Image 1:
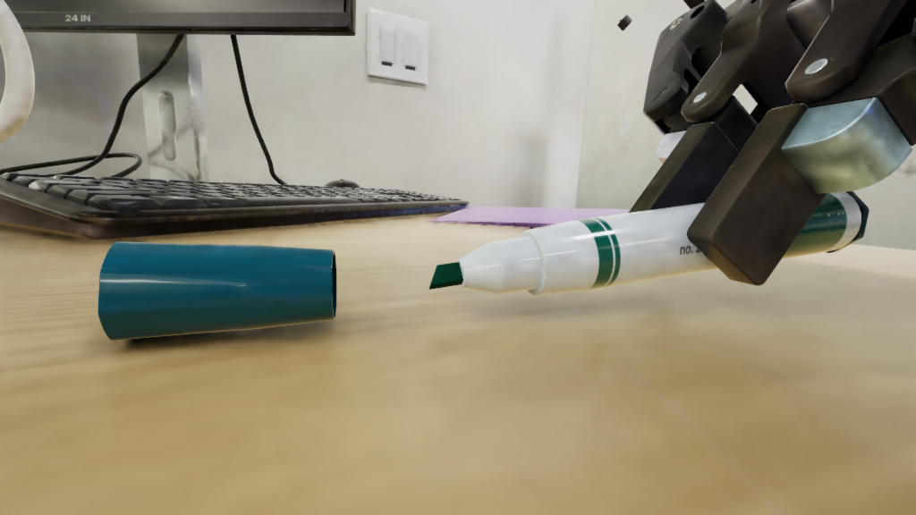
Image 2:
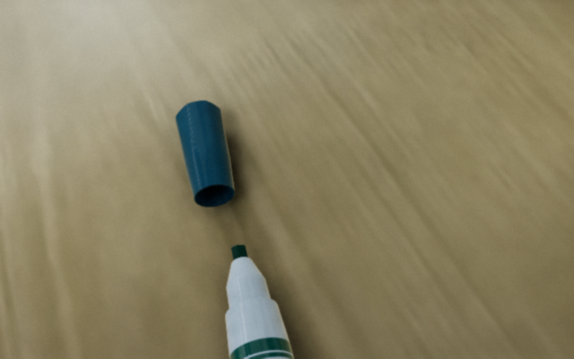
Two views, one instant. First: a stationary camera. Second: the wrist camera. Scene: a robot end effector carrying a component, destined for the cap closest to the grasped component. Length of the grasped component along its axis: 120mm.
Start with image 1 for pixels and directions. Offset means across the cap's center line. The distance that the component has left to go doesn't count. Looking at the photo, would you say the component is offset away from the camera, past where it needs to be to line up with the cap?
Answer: Yes

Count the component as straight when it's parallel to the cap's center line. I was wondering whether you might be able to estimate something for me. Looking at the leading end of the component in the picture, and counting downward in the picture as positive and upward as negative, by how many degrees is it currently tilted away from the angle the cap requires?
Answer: +7°

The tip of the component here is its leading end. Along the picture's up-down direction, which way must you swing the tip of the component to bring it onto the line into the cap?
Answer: Upward
